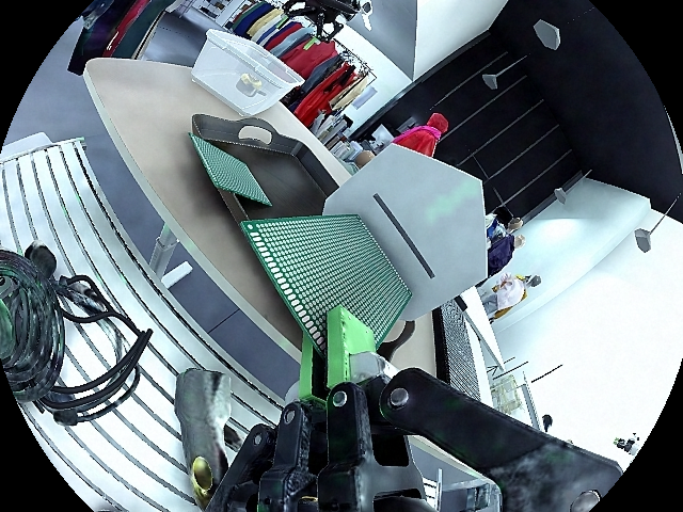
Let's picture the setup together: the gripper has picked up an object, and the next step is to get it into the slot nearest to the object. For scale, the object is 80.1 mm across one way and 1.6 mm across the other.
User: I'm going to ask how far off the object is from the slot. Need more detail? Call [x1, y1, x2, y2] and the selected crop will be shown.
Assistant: [240, 170, 480, 410]
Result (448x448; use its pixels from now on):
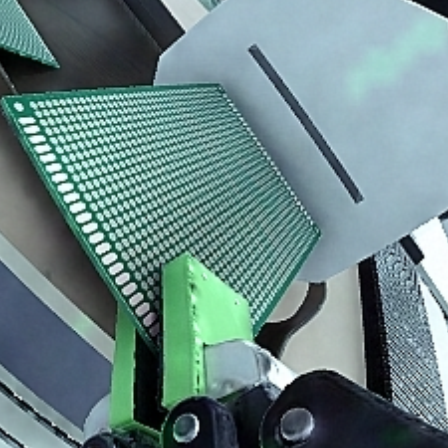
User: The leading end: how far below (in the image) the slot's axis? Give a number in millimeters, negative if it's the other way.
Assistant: 15.3
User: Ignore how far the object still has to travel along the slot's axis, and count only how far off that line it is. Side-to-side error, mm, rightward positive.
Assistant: -14.6 mm
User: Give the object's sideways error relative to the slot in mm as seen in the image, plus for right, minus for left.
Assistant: -14.6 mm
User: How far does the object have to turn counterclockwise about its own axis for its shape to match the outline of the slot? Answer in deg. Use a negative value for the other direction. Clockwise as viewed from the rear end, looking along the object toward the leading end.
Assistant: -1
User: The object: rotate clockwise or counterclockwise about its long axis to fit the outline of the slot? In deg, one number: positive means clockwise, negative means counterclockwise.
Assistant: 1
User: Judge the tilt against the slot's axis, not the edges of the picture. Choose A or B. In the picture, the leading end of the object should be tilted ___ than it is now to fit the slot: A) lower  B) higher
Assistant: B
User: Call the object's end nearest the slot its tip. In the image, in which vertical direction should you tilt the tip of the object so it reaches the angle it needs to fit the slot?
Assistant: Up
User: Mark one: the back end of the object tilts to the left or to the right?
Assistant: left
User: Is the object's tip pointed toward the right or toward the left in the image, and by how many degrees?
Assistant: Toward the right, 4°
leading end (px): (269, 158)
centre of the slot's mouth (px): (307, 123)
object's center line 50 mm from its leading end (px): (225, 182)
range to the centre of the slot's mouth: 19.9 cm
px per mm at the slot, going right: 2.3
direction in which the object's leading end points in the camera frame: [0.46, -0.17, 0.87]
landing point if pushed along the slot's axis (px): (273, 155)
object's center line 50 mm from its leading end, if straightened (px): (233, 189)
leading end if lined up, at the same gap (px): (304, 125)
